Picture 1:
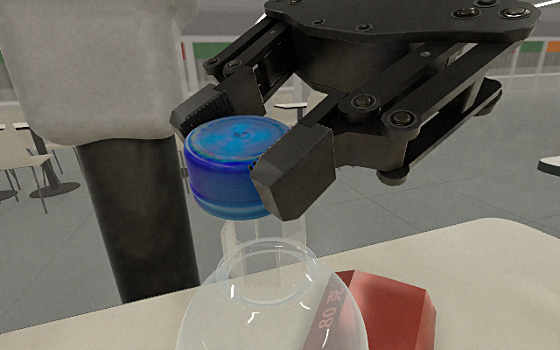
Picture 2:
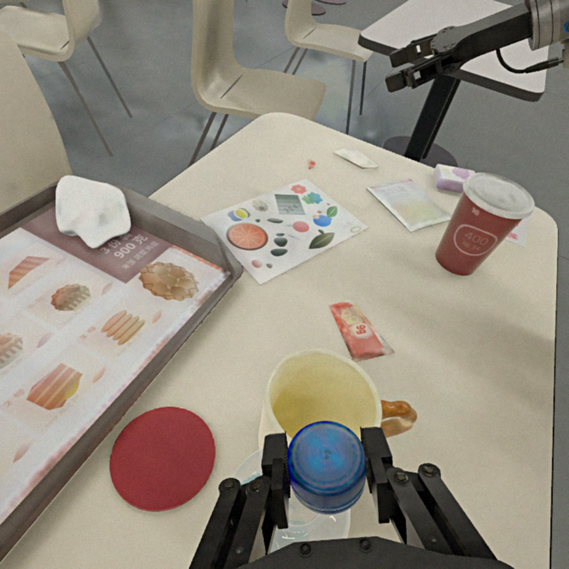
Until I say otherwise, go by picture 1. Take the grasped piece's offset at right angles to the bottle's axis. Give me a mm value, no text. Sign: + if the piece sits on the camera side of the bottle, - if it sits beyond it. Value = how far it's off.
-6.4
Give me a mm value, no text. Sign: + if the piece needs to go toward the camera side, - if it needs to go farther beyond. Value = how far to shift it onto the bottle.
6.4
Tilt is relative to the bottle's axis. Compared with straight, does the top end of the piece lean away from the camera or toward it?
toward
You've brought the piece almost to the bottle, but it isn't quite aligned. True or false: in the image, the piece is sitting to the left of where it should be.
True
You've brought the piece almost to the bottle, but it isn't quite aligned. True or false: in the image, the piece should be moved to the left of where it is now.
False
